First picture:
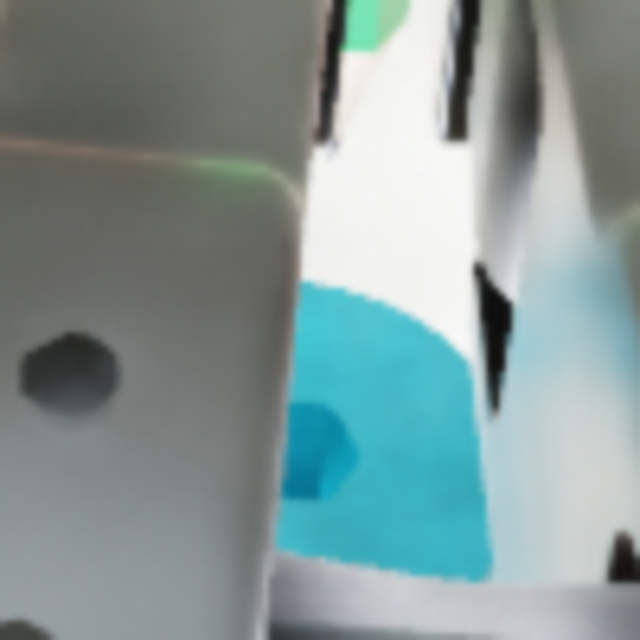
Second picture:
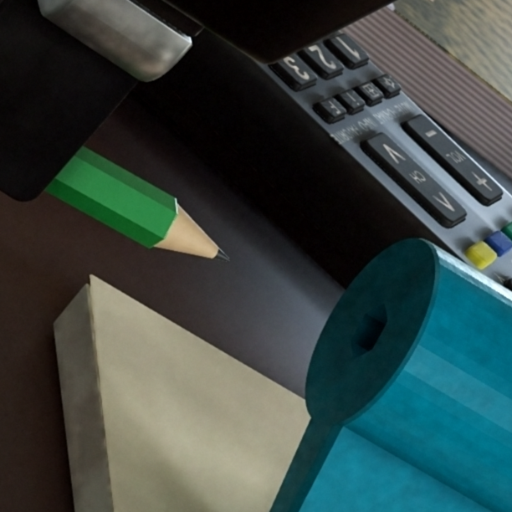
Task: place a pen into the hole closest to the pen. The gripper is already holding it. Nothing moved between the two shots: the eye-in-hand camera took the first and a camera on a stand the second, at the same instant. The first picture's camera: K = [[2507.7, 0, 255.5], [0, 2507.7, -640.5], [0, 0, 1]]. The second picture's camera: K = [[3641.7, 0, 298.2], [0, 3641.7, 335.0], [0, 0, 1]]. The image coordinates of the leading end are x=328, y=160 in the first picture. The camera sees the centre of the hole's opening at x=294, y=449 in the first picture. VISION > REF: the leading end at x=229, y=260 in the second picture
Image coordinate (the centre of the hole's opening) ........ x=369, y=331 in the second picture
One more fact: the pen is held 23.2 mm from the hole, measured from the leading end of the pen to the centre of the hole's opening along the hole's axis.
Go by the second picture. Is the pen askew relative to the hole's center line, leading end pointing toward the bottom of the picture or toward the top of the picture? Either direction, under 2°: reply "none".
none
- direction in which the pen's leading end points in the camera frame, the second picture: [0.80, 0.45, 0.39]
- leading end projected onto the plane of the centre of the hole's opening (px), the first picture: x=298, y=429
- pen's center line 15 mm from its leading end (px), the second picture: x=140, y=210
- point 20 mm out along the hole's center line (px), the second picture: x=255, y=264
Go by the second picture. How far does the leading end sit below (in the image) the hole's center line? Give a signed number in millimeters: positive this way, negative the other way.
+1.4
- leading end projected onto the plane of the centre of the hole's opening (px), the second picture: x=361, y=338
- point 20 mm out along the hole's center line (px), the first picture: x=320, y=218
